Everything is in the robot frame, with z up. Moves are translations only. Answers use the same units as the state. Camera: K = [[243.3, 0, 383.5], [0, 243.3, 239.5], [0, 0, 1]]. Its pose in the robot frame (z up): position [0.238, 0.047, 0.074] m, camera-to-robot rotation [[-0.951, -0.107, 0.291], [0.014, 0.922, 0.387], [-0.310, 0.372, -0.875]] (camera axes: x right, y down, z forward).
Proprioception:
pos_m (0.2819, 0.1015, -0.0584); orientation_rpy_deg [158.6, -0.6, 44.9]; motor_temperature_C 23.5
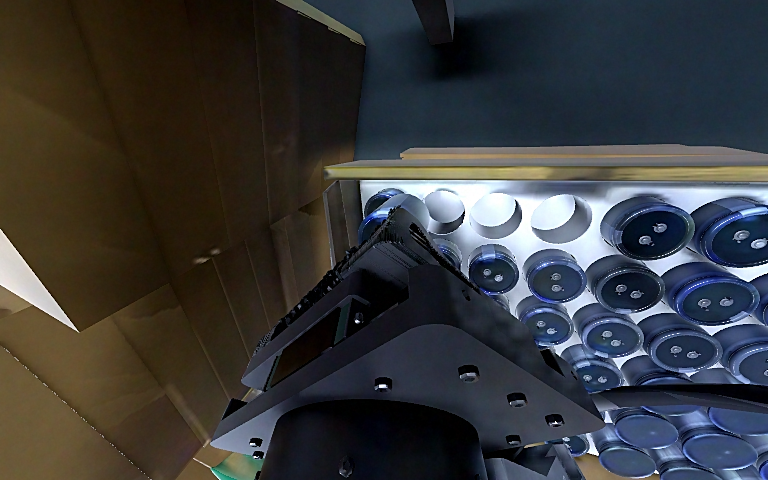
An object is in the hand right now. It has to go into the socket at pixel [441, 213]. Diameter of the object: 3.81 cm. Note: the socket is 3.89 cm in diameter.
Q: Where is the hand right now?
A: (0.2819, 0.1015, -0.0584)
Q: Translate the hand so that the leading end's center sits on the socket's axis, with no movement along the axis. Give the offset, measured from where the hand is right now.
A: (-0.0243, 0.0039, 0.0000)
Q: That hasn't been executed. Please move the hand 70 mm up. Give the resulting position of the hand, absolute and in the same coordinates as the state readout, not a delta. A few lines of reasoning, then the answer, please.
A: Now at (0.2819, 0.1015, -0.0584)
Move by (0.0000, 0.0000, 0.0700)
x: 0.2819 + 0.0000 = 0.2819
y: 0.1015 + 0.0000 = 0.1015
z: -0.0584 + 0.0700 = 0.0116
Answer: (0.2819, 0.1015, 0.0116)
